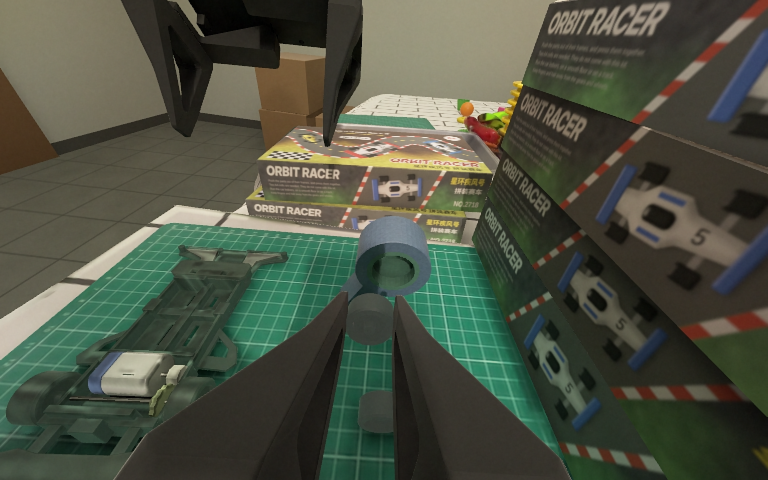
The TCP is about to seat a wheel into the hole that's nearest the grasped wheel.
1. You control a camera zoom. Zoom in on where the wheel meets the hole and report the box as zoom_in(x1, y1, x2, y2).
zoom_in(270, 210, 440, 380)
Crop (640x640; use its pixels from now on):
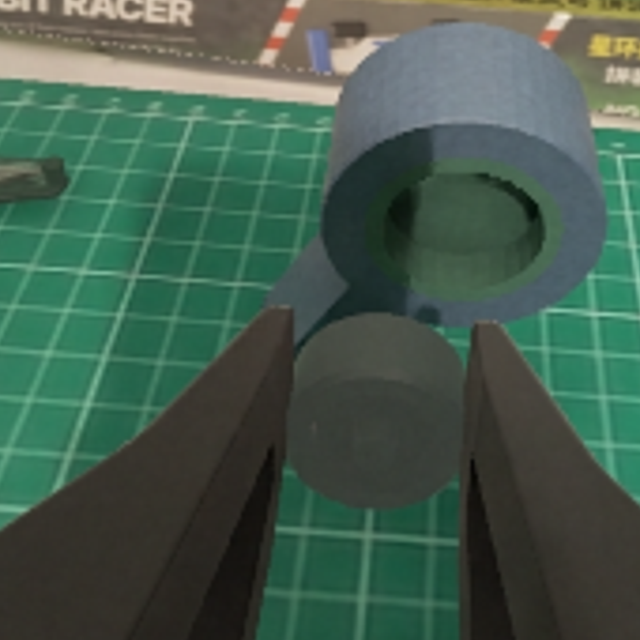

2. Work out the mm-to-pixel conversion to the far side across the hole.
4.9

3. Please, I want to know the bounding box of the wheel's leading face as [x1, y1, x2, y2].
[292, 309, 467, 445]

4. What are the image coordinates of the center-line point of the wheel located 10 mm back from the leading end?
(375, 439)

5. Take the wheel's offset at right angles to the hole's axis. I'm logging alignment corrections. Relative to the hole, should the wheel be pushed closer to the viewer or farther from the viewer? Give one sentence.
It should be pushed farther from the viewer.

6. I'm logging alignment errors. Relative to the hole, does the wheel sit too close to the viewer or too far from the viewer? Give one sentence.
It sits too close to the viewer.

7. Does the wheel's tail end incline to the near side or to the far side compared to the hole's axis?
Near side

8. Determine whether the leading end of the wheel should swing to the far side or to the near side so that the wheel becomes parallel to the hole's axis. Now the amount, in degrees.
Near side, 11 degrees

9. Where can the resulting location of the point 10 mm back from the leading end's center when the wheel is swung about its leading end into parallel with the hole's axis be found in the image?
(375, 451)

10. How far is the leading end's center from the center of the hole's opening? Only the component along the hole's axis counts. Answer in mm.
29.0 mm

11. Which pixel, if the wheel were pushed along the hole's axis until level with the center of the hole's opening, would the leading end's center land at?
(391, 215)

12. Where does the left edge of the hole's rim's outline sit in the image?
(381, 231)

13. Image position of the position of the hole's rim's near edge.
(466, 171)

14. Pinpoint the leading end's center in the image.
(380, 379)

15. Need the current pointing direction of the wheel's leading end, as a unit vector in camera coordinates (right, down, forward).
[0.01, -0.44, 0.90]

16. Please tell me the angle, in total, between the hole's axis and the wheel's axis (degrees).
11 degrees
